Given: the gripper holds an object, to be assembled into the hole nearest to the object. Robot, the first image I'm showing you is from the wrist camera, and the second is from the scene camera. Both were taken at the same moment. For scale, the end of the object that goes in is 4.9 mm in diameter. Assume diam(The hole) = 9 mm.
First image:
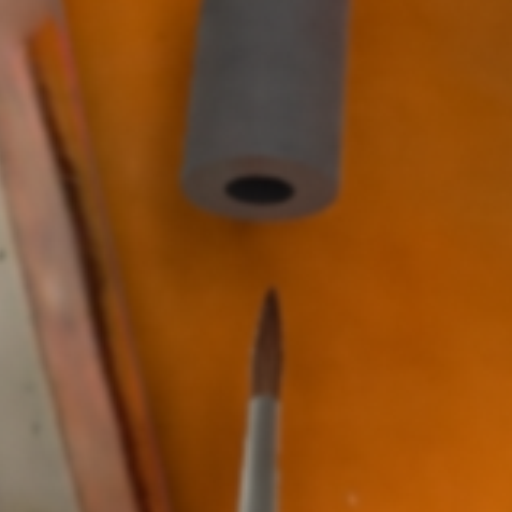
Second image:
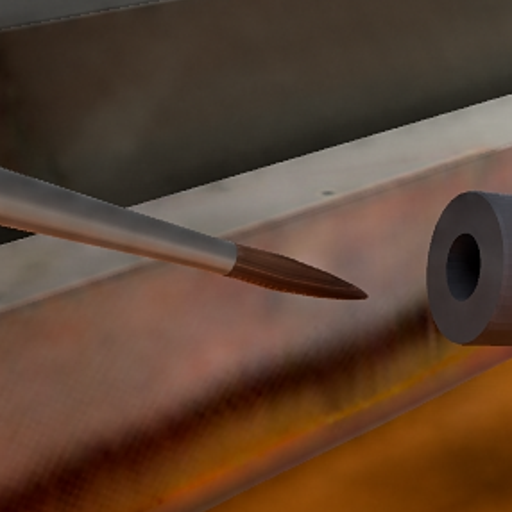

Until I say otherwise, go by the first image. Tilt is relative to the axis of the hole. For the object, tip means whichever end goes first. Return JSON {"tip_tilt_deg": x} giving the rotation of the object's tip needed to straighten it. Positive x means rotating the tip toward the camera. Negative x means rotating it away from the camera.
{"tip_tilt_deg": 13}
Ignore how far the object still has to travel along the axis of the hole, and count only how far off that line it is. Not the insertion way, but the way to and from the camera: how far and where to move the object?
4 mm closer to the camera
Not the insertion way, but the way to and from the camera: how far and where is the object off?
4 mm too far from the camera
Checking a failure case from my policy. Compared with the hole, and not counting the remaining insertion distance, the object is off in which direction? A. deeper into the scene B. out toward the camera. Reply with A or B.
A
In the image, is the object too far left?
No
